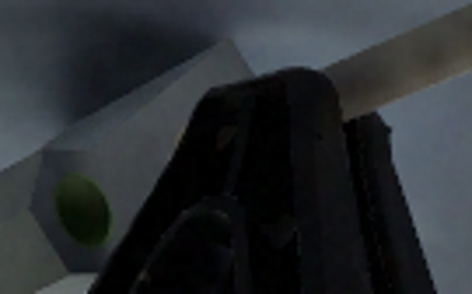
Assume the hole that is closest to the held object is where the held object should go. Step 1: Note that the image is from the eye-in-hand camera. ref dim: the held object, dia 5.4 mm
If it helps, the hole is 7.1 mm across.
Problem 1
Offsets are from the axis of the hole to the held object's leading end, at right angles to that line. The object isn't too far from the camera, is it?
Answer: Yes, it is.

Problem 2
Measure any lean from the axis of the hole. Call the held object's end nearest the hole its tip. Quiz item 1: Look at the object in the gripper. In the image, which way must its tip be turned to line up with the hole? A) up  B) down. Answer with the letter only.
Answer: B

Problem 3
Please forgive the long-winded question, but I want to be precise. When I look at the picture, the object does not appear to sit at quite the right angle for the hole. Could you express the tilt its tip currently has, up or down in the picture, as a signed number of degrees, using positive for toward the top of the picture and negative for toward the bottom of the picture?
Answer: +3°
